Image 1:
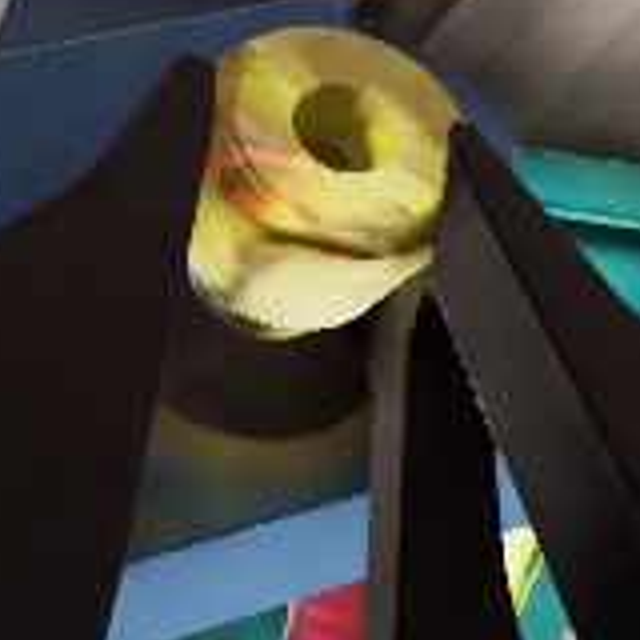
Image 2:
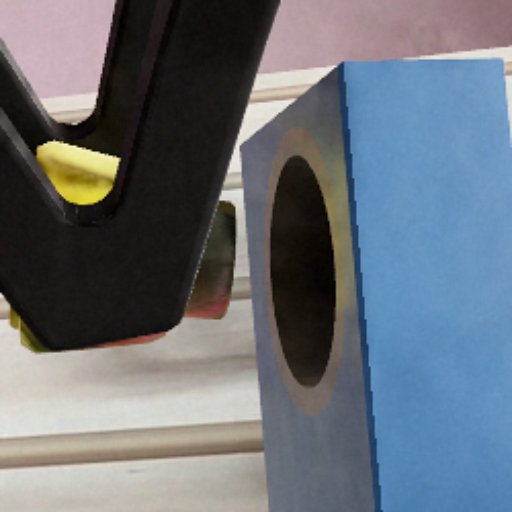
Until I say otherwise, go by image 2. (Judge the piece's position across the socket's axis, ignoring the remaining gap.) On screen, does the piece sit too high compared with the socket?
Yes
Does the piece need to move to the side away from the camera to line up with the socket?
Yes
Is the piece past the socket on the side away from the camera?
No
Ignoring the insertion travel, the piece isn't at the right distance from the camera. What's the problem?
It's too close to the camera.
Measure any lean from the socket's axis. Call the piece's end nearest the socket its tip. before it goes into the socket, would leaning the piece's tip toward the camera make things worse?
yes
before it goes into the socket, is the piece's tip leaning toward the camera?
yes
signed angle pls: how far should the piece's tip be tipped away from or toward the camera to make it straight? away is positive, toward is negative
+6°
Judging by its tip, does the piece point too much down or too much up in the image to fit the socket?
down
